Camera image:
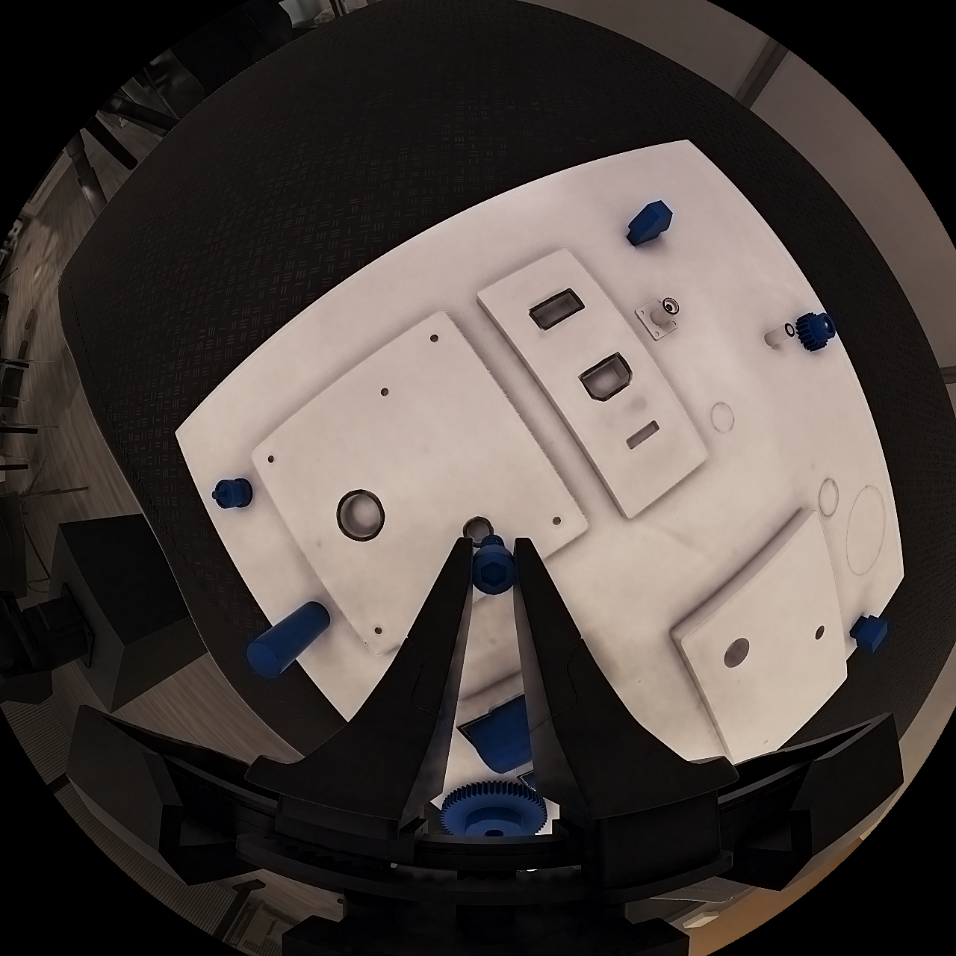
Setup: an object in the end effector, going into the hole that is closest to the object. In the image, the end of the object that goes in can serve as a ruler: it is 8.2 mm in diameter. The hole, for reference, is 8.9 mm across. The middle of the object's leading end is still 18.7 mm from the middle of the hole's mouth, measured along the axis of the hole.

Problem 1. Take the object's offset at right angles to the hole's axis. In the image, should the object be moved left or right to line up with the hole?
Left

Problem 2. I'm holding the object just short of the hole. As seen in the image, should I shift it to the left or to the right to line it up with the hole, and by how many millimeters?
To the left, 5 mm

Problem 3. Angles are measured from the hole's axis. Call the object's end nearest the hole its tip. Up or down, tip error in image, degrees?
Up 5°

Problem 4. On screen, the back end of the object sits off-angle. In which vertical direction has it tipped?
Down

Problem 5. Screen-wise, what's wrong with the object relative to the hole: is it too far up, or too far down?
It's too far down on the screen.

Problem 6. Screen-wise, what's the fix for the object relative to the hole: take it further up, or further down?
Take it further up on the screen.
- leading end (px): (492, 545)
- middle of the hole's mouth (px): (478, 532)
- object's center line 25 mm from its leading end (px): (493, 570)
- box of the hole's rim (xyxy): [466, 521, 489, 543]
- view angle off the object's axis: 17°
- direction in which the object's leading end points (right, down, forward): [0.03, -0.11, 0.99]
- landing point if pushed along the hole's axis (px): (491, 536)
